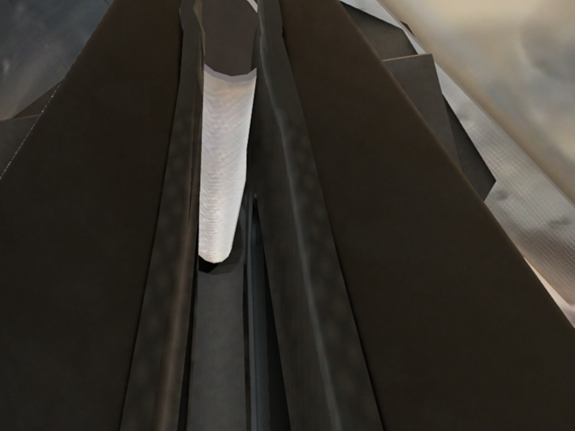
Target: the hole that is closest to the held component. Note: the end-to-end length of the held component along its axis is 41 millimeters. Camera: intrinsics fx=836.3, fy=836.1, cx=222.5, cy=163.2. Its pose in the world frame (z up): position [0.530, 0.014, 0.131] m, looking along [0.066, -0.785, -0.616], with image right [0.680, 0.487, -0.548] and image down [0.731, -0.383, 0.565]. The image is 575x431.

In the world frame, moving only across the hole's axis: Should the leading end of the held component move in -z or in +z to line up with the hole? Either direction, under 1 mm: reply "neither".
-z

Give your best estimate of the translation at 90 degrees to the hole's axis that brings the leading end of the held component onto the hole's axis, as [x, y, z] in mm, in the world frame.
[-1.0, 0.6, -1.8]

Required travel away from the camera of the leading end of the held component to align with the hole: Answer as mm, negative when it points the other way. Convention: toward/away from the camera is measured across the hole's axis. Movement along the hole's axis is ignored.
1

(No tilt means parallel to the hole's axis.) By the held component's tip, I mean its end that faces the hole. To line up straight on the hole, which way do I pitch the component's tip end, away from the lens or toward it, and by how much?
Toward the lens, 7°

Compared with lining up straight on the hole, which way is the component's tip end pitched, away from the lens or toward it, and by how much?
Away from the lens, 7°

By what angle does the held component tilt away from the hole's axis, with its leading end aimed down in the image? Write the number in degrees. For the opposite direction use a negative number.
19

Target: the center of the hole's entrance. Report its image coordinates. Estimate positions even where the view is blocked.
(210, 221)

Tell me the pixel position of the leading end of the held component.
(210, 236)

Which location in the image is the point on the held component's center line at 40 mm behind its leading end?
(223, 37)

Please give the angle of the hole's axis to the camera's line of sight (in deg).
16°

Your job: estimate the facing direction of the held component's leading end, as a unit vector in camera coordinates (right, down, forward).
[-0.04, 0.42, 0.91]

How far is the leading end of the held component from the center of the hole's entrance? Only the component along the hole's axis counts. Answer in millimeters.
2 mm

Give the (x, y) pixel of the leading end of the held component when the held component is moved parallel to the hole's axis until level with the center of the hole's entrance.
(205, 238)
